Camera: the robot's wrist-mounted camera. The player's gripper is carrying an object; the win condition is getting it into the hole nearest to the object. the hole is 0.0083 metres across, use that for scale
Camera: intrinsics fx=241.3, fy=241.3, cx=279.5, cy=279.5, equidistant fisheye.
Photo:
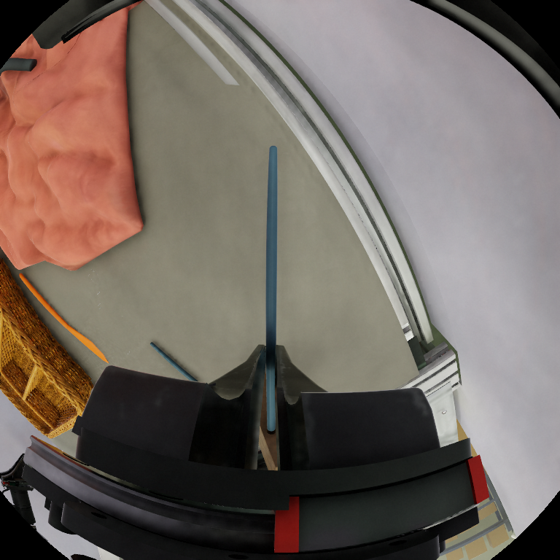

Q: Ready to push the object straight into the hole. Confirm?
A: Yes. It's lined up and straight, so slide it straight in.
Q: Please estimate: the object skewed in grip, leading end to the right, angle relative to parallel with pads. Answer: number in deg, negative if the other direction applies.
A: 0
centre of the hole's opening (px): (271, 430)
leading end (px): (271, 428)
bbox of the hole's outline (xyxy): [266, 426, 276, 434]
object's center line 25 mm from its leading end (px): (271, 410)
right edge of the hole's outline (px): (276, 430)
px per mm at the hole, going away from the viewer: 1.0
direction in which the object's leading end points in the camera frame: [-0.02, 0.94, 0.35]
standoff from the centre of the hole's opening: 3 mm
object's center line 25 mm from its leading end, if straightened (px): (271, 411)
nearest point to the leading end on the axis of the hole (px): (271, 428)
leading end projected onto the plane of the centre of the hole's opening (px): (271, 430)
